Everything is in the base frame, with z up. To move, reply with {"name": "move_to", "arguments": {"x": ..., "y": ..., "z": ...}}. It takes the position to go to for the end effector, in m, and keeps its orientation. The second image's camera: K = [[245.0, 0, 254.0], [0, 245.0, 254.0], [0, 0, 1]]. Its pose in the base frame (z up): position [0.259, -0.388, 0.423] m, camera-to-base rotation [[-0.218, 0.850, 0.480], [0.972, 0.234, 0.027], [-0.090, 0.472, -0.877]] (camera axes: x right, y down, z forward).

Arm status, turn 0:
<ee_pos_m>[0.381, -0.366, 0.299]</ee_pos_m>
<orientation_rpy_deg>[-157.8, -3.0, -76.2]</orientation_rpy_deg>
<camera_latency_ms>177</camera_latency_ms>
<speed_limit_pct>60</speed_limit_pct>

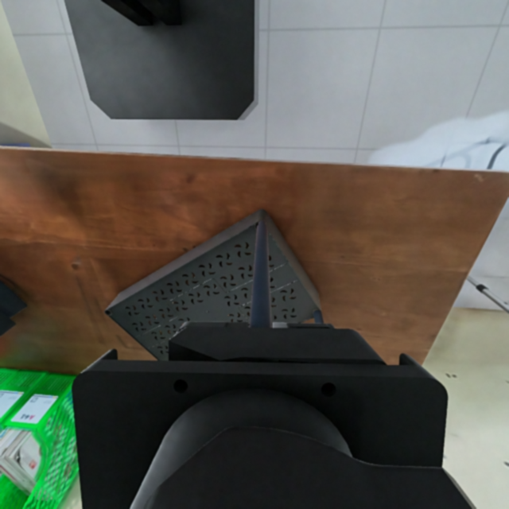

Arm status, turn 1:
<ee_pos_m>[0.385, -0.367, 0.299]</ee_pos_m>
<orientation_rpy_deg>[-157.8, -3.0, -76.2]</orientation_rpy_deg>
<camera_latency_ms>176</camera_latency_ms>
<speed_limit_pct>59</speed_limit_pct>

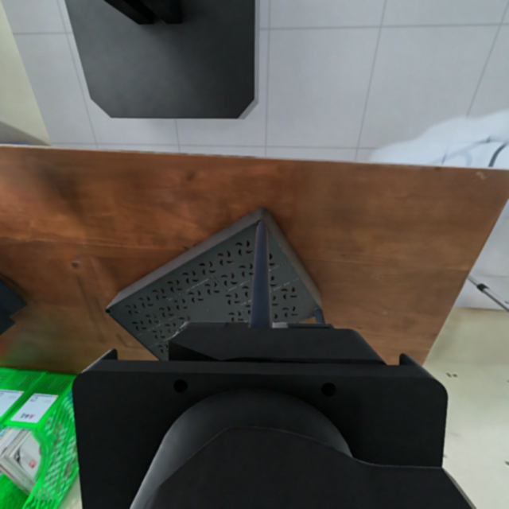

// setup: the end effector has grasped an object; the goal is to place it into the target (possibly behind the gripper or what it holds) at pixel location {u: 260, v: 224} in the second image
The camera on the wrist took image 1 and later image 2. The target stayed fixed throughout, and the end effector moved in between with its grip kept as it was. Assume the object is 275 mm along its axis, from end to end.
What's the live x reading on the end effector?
0.385 m
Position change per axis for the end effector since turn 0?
[0.004, -0.001, 0.000]
